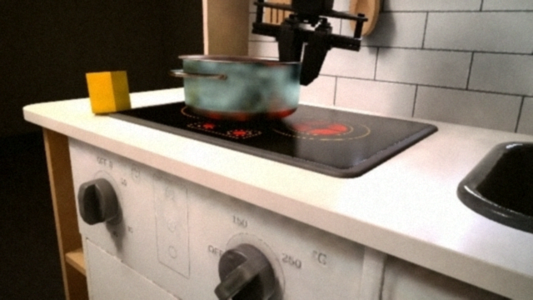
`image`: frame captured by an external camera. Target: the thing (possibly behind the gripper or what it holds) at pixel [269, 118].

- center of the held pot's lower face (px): (241, 112)
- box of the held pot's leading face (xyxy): [193, 104, 289, 122]
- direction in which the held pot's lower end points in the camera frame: [-0.04, 0.96, 0.27]
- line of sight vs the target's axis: 78.1°
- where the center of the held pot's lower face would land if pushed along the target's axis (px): (241, 117)
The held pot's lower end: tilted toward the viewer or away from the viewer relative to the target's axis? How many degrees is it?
toward, 0.8°
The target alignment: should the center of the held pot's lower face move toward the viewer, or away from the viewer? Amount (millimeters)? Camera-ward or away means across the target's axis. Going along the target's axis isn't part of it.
Hard to tell from this view: somewhere between 2.0 mm toward and 18.0 mm away. I'd look again from closer, or from another side.
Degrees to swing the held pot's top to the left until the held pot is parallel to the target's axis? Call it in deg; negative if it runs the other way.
0.6
